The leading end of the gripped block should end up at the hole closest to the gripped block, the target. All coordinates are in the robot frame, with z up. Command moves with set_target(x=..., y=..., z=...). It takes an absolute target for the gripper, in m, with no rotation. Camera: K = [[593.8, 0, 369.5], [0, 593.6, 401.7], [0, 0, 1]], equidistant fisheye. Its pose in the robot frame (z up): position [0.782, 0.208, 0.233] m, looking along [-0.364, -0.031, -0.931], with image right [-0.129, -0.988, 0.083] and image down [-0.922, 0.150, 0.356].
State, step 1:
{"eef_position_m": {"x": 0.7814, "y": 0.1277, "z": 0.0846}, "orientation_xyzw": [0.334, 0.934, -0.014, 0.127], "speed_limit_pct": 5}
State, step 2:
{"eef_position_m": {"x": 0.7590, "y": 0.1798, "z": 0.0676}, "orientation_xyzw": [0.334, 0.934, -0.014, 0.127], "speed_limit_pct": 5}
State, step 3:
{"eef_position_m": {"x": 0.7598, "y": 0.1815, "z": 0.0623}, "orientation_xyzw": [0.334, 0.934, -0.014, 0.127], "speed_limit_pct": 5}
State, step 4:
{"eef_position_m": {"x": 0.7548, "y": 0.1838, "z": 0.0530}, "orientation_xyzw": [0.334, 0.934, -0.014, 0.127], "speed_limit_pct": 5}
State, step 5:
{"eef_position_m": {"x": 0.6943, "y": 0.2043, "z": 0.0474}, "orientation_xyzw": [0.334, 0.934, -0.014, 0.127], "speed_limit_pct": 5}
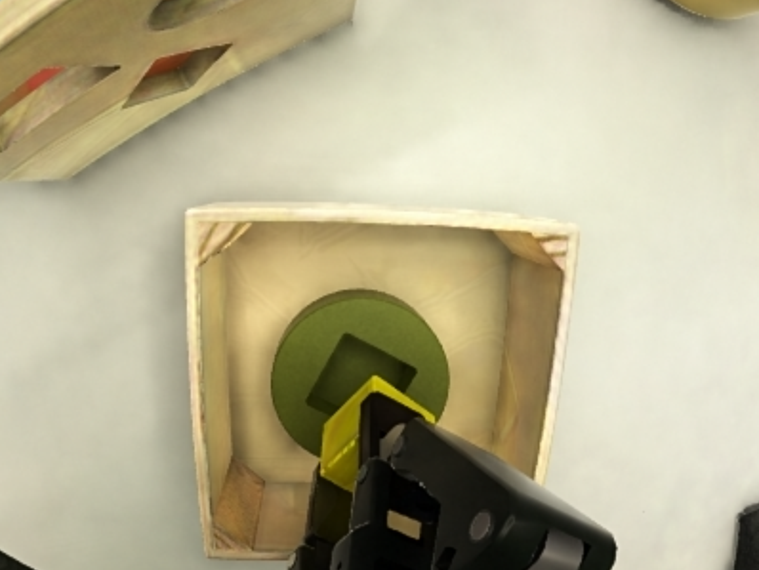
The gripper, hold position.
set_target(x=0.6943, y=0.2043, z=0.0474)

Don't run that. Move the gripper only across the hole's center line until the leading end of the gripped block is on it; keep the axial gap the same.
set_target(x=0.7004, y=0.2086, z=0.0474)
